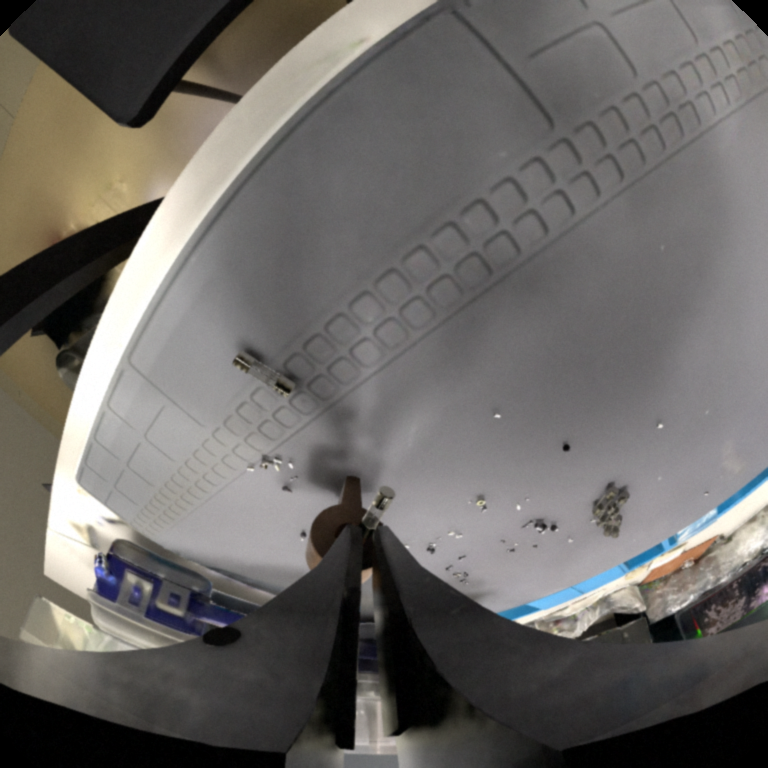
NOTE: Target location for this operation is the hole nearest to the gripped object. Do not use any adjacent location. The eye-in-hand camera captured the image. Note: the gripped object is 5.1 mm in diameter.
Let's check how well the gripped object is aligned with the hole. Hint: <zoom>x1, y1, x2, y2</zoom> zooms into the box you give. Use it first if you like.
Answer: <zoom>300, 480, 430, 610</zoom>
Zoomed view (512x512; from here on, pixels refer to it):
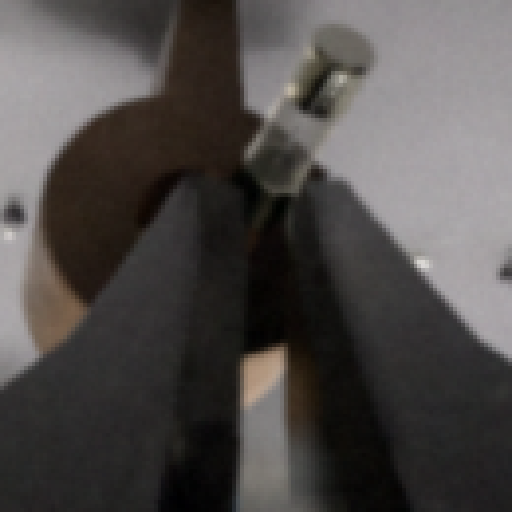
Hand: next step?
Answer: Swing the gripped object's tail end 3° left and 12° toward the camera, pivoting on its leading end. Shift the gripped object 3 mm left and 3 mm away from the camera. Then slide it straight in.
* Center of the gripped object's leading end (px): [251, 206]
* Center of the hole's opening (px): [197, 221]
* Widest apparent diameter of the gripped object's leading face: 64 px
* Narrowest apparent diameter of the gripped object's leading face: 46 px
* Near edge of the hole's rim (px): [173, 268]
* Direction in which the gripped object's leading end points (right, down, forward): [-0.37, 0.83, 0.41]
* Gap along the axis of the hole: 11 mm
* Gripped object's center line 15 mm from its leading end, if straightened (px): [300, 110]
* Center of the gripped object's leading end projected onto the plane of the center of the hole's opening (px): [221, 264]
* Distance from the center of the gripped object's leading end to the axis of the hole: 5 mm
